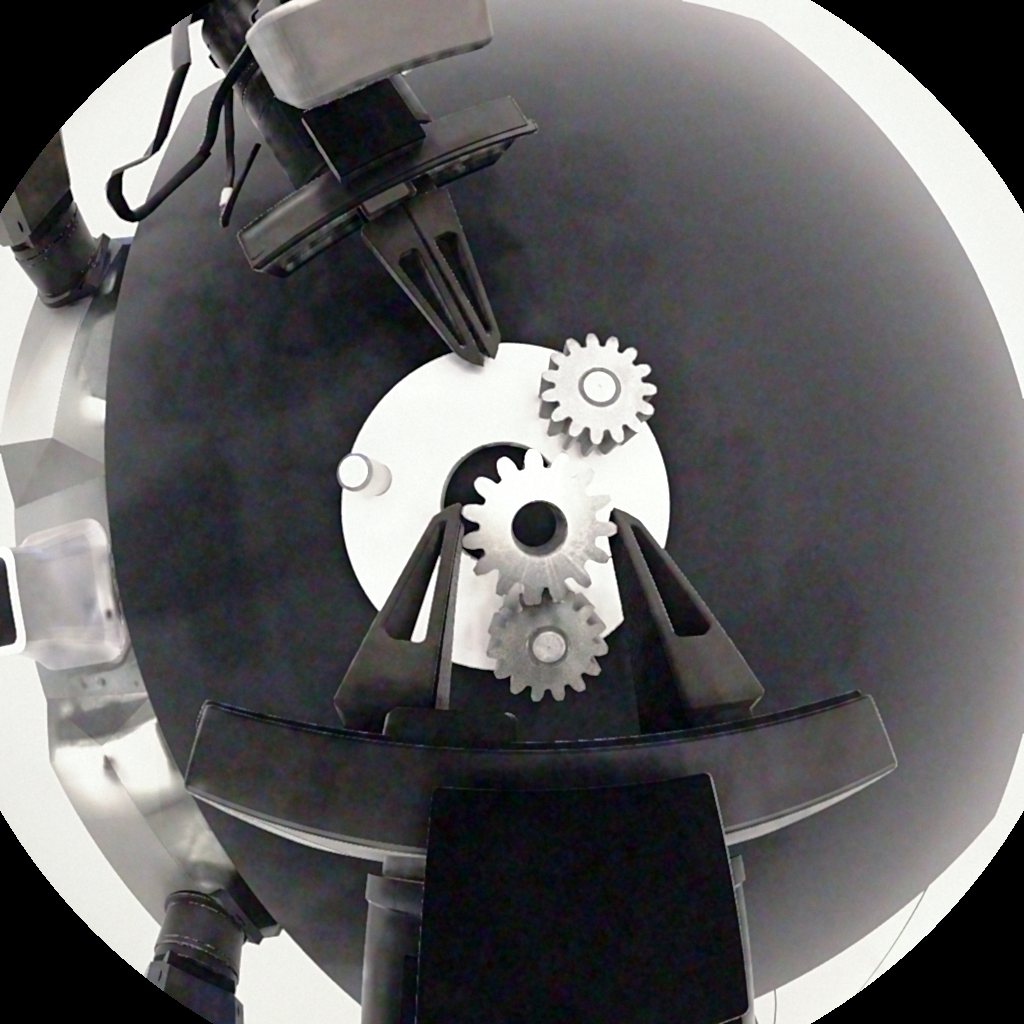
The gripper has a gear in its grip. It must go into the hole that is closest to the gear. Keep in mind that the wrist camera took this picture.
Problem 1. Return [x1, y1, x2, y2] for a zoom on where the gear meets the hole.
[350, 310, 700, 660]
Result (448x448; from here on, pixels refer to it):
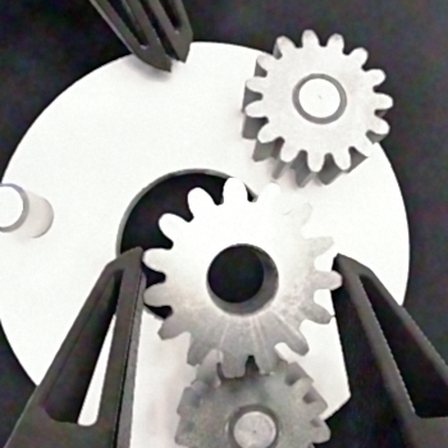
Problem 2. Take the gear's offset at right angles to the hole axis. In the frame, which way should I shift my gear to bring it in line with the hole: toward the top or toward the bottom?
top
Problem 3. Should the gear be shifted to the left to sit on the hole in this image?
Yes
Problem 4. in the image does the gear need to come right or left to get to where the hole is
left
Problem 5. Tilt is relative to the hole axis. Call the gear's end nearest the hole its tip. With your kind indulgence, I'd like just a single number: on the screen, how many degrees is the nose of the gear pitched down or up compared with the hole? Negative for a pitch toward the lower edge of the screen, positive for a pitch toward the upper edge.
+3°
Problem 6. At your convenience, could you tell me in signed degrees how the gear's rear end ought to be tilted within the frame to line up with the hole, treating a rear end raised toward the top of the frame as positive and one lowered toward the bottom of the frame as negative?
+3°
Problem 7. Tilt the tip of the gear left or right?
Right
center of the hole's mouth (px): (195, 247)
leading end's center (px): (235, 274)
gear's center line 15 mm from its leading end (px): (238, 276)
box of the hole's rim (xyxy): [116, 167, 276, 327]
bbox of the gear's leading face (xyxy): [153, 192, 315, 354]
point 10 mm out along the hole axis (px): (193, 245)
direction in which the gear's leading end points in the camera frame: [-0.01, -0.01, 1.00]
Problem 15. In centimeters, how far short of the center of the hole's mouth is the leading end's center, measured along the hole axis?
Can't tell exactly when looking along the axis: roughly 1.40 to 3.10 cm. A look from the side would help.
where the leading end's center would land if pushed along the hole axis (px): (232, 274)
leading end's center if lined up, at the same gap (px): (190, 241)
